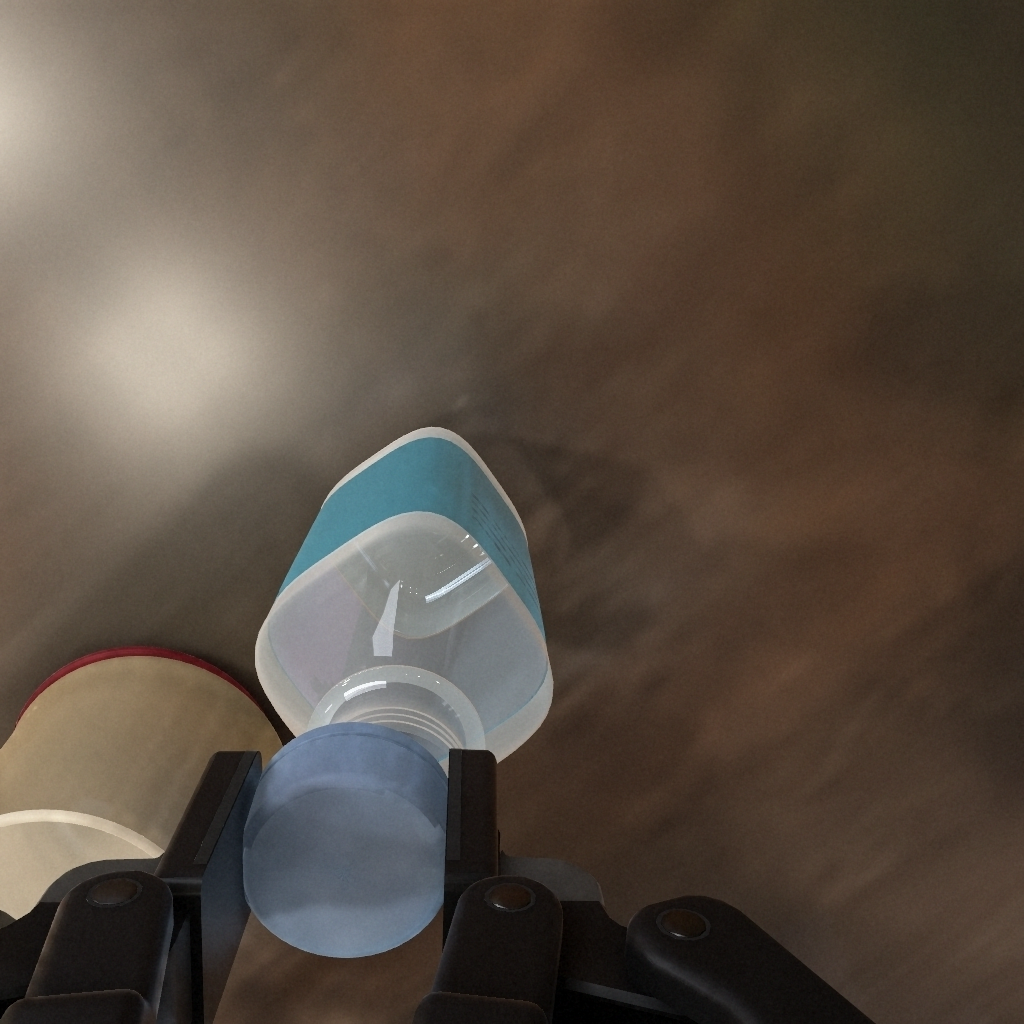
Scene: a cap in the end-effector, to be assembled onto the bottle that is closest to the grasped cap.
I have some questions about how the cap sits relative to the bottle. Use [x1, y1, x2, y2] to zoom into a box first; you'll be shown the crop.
[240, 540, 600, 900]
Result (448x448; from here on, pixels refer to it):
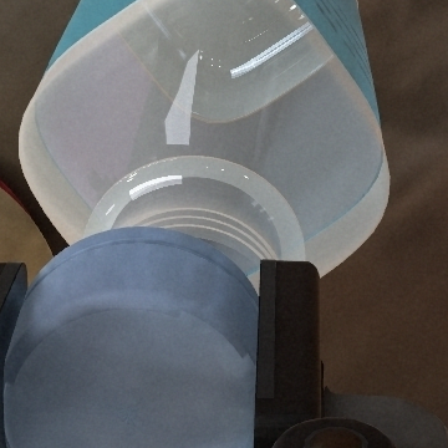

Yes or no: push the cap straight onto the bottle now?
No. Shift the cap 5.0 mm to the right and 2.8 mm away from the viewer. Then push it straight on.

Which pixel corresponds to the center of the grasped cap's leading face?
(143, 336)

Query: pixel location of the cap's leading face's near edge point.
(160, 225)

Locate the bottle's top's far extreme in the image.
(170, 409)

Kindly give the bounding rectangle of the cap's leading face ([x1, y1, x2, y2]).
[17, 224, 267, 442]

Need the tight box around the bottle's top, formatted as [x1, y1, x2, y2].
[83, 228, 286, 409]

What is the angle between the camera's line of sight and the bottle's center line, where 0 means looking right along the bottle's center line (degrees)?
31.2°

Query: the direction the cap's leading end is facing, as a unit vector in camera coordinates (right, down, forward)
[-0.05, -0.29, 0.96]

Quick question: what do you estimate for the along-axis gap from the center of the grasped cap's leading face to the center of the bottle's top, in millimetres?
9.5 mm

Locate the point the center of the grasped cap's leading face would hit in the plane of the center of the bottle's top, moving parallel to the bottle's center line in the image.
(150, 297)

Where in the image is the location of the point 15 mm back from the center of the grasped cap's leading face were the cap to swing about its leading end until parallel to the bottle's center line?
(129, 408)
